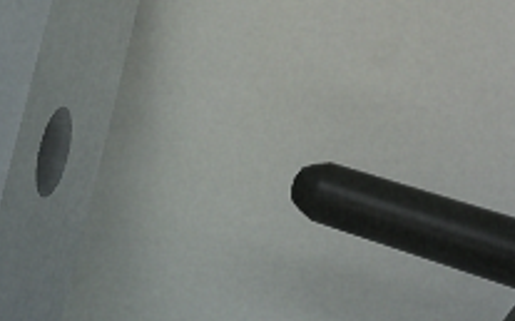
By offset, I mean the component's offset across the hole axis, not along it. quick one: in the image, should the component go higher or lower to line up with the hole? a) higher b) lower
b
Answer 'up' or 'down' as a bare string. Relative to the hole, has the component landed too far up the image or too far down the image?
up
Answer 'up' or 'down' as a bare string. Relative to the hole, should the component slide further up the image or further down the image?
down
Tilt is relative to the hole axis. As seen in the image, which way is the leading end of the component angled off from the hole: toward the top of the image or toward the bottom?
top
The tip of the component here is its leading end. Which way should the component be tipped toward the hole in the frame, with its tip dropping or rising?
dropping
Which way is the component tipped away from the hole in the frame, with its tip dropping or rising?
rising
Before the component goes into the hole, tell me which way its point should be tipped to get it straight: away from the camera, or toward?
Away
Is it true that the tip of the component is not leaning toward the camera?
No
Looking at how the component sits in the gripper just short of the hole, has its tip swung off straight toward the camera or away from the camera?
Its tip has swung 5° toward the camera.
